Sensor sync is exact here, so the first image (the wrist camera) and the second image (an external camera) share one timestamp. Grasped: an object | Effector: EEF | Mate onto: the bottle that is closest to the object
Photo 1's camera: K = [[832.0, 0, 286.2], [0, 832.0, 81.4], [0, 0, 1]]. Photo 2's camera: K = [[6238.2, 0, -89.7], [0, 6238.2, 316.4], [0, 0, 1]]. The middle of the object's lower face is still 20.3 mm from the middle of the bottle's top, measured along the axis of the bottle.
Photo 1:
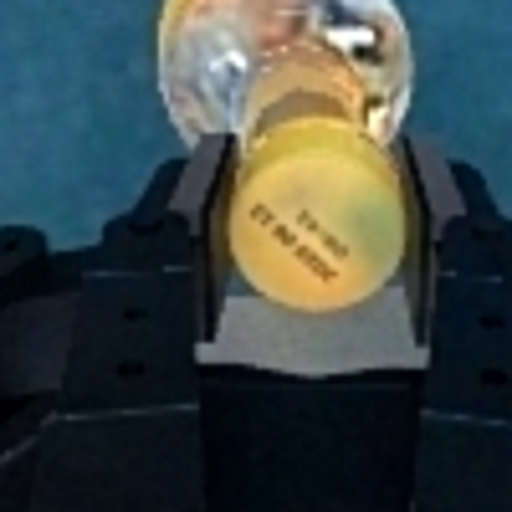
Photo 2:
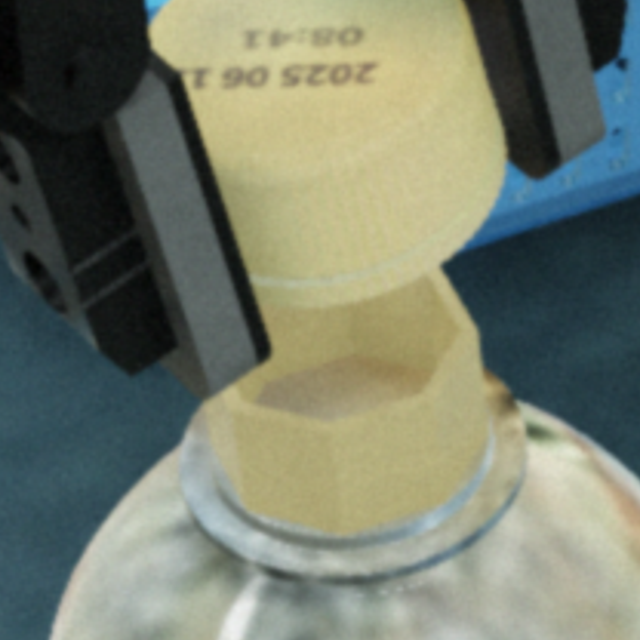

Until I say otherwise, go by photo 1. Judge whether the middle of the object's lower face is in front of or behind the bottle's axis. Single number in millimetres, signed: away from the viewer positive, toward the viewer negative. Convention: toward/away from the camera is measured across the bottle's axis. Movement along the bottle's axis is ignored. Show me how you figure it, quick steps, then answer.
Photo 1: leading end at (317, 193), bottle at (304, 139)
Photo 2: leading end at (334, 181), bottle at (335, 336)
Let g be the gap along the axis, d the offset away from photo 1's camera, and s the offset to the right in photo 1
s ≈ -0.2 mm
In photo 1 it looks 10.3 mm out along the axis: 0.38 g + 0.93 d = 10.3
In photo 2 it looks 13.5 mm out along the axis: 0.74 g - 0.49 d + 0.46 s = 13.5
Solving: g = 20.2 mm, d = 2.8 mm
Final answer: +2.8

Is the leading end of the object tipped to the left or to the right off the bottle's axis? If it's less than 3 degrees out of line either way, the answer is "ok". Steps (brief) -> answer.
Leading end at (317, 193)
10 mm back along its center line: (316, 217)
If it were straight, that would be at (323, 217)
The difference has a component of 6.7 px to the left
At about 5.75 px/mm, that's 6.7 / 5.75 = 1.2 mm
Its back end leans asin(1.2 / 10) = 7° that way, so its leading end points to the right
Final answer: Right
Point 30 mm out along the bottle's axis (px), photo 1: (320, 202)
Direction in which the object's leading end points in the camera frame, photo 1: [0.05, -0.30, 0.95]
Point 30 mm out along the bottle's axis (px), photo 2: (300, 84)
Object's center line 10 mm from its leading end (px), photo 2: (311, 101)
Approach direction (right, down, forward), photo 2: [0.15, 0.73, 0.66]
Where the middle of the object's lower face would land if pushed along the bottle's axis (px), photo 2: (357, 349)
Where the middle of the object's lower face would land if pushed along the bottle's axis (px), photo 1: (306, 151)

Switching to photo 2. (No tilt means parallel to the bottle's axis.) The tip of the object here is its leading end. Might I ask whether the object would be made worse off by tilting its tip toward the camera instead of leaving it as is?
No

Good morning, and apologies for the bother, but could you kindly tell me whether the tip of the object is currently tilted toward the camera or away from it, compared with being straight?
Away

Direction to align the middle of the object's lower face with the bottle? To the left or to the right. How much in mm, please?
1.8 mm left

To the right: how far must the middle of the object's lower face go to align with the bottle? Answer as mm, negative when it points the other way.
-1.8
